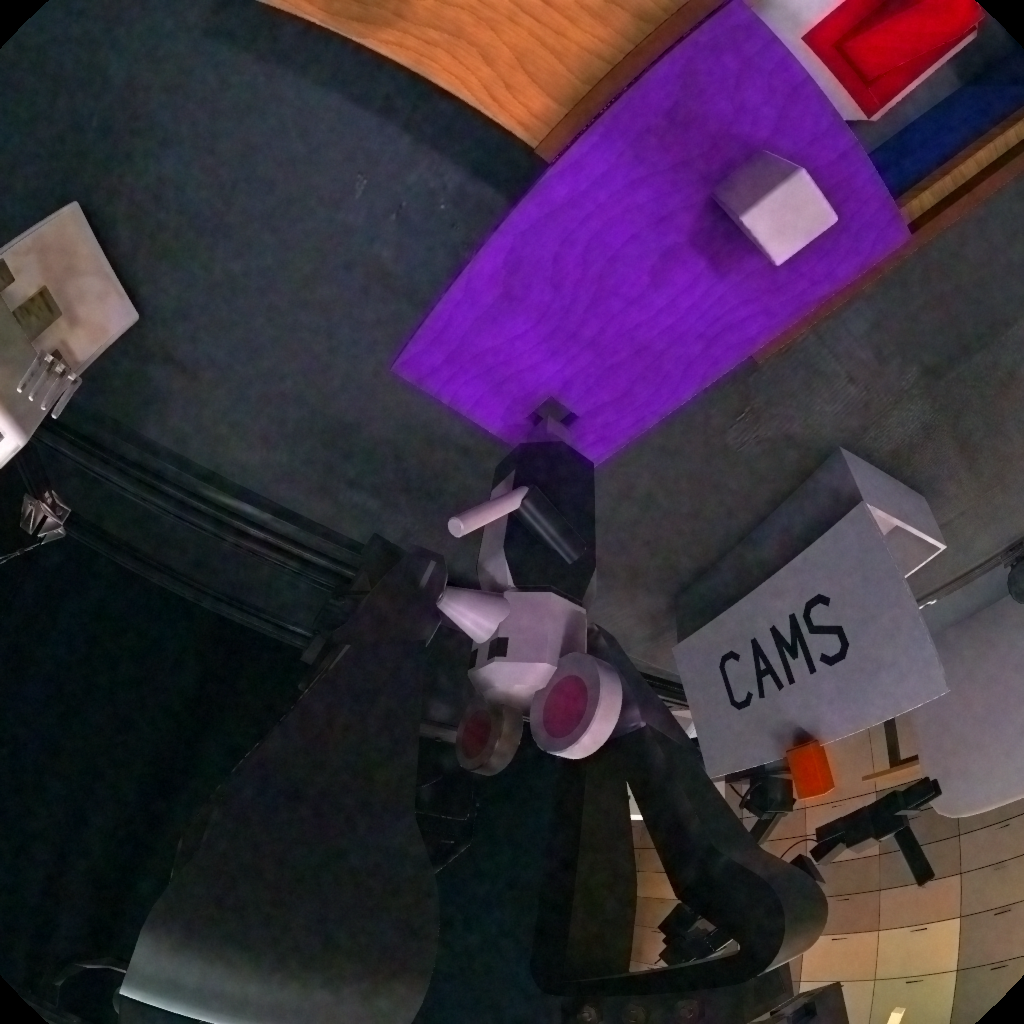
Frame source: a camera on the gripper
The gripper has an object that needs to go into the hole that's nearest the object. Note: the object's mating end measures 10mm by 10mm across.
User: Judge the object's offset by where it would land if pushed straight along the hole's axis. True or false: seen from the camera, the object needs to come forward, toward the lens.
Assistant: True
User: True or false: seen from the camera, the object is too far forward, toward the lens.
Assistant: False
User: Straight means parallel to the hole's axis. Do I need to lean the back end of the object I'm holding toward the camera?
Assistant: No.
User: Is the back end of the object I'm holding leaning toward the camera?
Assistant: Yes.
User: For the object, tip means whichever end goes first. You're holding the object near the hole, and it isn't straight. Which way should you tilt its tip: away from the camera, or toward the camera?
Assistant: toward
